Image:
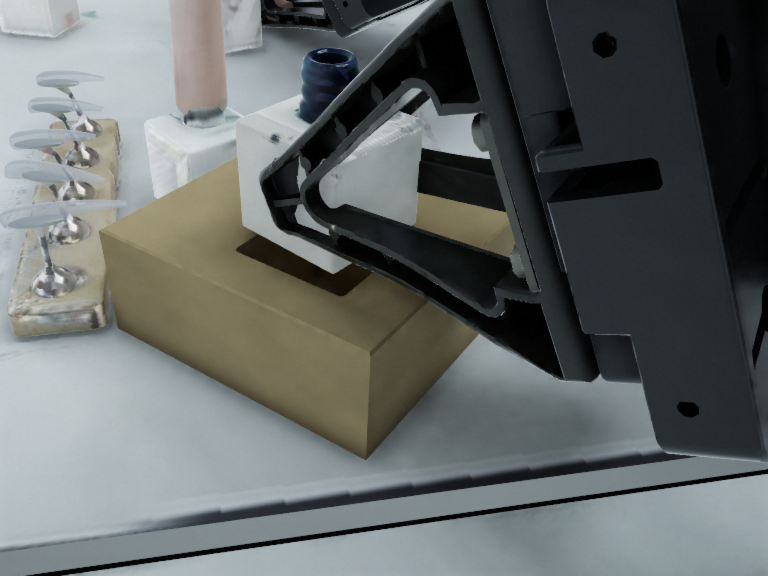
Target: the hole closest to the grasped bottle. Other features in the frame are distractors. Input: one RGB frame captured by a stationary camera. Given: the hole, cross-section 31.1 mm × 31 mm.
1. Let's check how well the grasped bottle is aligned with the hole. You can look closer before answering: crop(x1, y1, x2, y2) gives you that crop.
crop(170, 20, 570, 420)
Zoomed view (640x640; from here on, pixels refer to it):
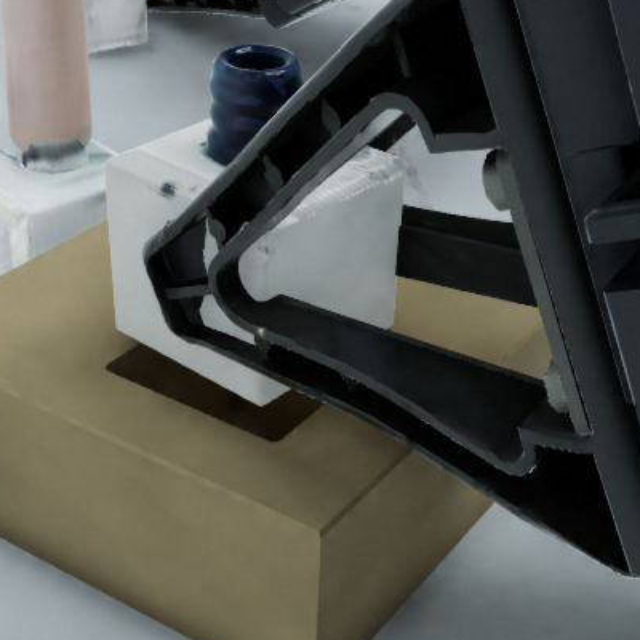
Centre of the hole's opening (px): (251,356)
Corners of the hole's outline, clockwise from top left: (101,368), (231,283), (395,345), (275,444)
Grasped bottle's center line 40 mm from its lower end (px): (256,67)
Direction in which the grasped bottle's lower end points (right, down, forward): [-0.04, 0.80, 0.59]

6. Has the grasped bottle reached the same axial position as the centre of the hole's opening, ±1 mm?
No
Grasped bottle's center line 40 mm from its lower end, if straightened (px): (257,66)
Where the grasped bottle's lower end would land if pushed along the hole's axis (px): (256,347)

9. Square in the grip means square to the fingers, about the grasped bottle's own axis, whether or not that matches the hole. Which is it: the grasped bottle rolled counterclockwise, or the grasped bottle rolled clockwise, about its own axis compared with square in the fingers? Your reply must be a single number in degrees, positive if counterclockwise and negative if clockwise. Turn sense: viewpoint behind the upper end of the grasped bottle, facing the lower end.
-7

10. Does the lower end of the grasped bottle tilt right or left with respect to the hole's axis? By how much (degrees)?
0 degrees

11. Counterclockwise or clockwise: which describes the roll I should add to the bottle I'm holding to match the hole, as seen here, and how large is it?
Counterclockwise, 7°.

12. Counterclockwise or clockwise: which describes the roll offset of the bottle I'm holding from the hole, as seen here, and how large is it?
Clockwise, 7°.

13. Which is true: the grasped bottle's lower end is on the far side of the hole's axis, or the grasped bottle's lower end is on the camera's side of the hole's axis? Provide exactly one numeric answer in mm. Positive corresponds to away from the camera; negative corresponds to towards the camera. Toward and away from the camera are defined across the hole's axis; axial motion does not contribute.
2.4

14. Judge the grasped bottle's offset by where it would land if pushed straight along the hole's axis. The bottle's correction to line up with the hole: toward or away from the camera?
Toward

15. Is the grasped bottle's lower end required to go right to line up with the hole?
No

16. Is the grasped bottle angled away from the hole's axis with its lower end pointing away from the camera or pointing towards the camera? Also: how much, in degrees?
0 degrees
